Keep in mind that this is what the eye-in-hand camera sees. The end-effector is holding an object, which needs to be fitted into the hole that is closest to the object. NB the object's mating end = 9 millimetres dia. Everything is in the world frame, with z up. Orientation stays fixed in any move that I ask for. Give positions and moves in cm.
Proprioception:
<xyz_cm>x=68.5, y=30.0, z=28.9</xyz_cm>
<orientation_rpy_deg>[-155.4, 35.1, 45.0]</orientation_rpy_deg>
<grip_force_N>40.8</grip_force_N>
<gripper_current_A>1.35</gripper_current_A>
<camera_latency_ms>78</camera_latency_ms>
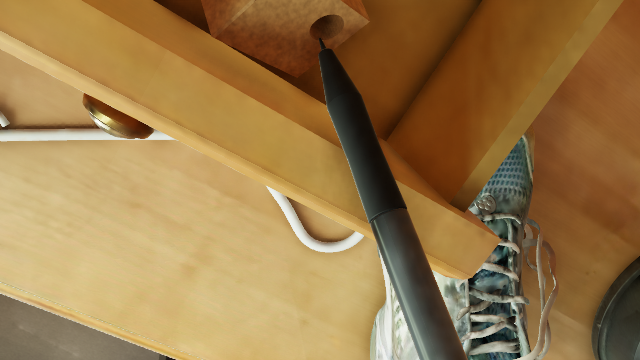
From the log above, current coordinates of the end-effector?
x=68.5, y=30.0, z=28.9
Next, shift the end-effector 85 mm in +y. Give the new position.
x=68.5, y=38.5, z=28.9
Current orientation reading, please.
[-155.4, 35.1, 45.0]
